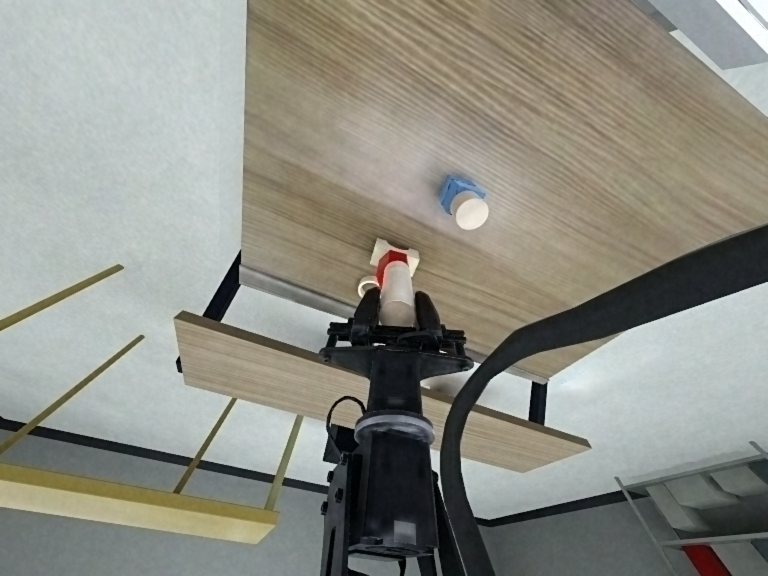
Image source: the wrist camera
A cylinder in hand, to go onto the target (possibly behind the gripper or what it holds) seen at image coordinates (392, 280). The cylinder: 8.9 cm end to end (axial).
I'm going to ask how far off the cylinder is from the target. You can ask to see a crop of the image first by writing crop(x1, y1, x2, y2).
crop(320, 190, 480, 350)
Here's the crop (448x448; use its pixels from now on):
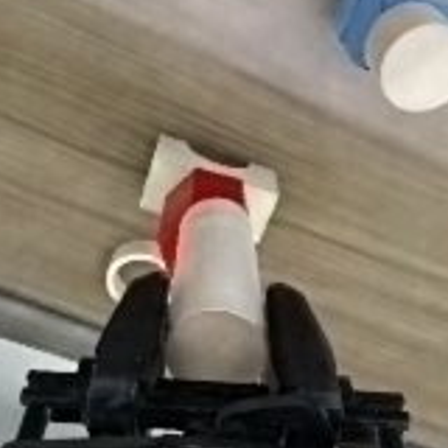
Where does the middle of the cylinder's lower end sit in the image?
[216, 231]
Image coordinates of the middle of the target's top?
[204, 252]
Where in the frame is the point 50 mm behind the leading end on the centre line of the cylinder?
[214, 289]
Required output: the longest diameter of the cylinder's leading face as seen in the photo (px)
73 px
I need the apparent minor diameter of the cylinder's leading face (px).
65 px
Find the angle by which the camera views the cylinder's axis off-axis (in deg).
23°
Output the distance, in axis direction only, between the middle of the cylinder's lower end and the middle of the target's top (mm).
4.8 mm
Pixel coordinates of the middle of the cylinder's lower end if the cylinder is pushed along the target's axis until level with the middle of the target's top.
[216, 225]
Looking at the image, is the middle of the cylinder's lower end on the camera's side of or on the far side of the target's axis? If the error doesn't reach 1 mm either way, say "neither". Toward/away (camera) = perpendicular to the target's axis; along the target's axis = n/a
Camera's side
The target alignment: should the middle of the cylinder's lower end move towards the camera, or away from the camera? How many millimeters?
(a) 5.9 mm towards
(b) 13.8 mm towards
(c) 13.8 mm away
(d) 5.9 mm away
c
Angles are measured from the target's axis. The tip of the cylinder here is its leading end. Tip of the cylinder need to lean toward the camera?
Yes
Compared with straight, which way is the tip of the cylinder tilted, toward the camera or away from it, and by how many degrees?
Away from the camera, 9°
